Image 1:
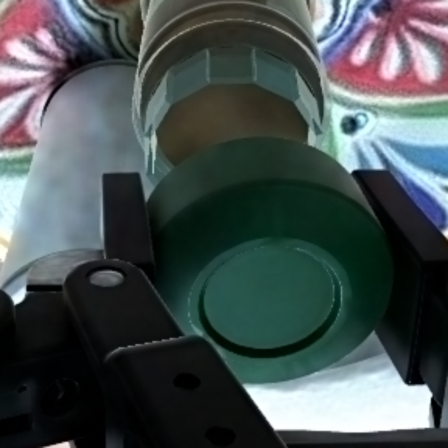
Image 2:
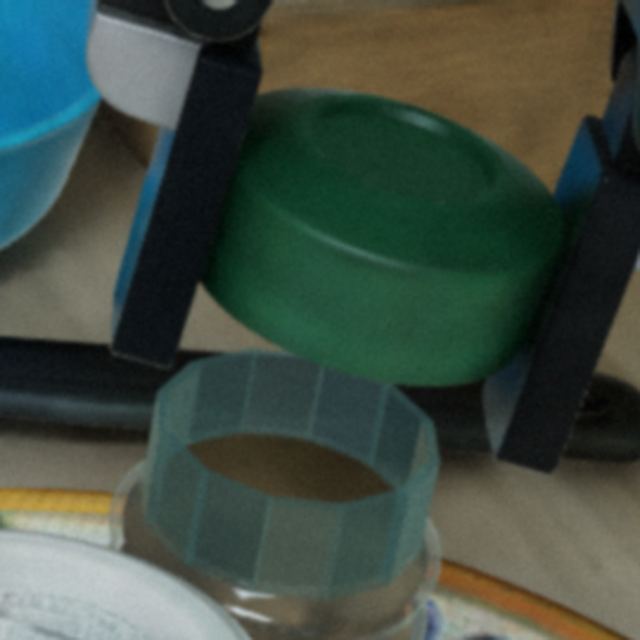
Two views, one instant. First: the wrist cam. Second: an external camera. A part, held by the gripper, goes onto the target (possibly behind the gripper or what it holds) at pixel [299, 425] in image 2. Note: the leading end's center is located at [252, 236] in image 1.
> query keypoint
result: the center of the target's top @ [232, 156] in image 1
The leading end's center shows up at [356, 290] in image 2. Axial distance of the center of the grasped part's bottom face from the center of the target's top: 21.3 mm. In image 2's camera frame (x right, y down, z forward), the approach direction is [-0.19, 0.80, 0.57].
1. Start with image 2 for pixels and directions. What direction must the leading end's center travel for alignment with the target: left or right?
left
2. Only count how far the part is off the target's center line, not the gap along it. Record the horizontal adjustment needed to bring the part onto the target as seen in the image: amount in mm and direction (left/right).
3.3 mm left
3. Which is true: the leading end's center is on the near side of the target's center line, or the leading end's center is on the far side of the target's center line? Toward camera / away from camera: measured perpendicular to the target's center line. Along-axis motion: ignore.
near side
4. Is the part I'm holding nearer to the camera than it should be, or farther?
It's nearer than it should be.
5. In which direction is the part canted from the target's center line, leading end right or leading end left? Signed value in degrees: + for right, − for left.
-6
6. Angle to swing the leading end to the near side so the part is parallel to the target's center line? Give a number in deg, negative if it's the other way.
-3
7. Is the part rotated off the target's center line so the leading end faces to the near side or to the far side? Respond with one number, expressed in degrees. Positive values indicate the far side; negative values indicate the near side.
-3
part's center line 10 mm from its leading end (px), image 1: [261, 270]
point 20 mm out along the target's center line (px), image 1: [235, 216]
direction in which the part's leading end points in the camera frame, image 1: [0.00, -0.48, 0.88]
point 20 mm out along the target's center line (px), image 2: [328, 283]
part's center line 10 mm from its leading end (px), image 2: [380, 216]
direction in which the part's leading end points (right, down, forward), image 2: [-0.29, 0.80, 0.52]
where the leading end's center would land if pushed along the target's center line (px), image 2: [323, 443]
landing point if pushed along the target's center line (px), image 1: [247, 170]
